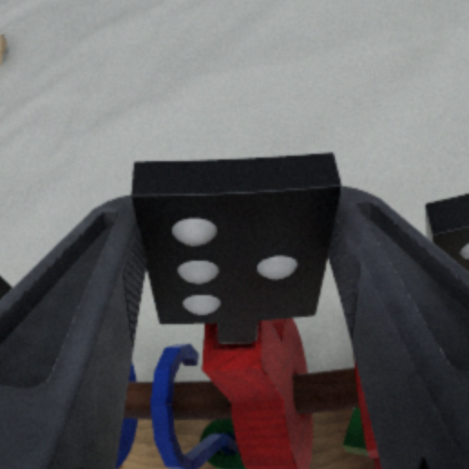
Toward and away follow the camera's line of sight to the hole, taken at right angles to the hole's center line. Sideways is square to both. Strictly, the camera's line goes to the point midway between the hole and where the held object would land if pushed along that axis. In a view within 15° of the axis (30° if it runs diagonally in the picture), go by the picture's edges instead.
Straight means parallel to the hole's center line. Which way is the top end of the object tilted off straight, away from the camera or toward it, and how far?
Toward the camera, 7 degrees

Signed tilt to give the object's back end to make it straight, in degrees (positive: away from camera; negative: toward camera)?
+7°

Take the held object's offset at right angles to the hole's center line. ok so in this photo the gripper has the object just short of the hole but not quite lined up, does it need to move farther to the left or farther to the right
farther to the left

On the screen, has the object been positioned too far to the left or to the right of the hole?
It has been positioned too far to the right.

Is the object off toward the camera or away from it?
toward

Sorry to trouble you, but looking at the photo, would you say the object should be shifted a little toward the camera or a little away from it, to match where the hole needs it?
away

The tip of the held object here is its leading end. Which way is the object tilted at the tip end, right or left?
Left
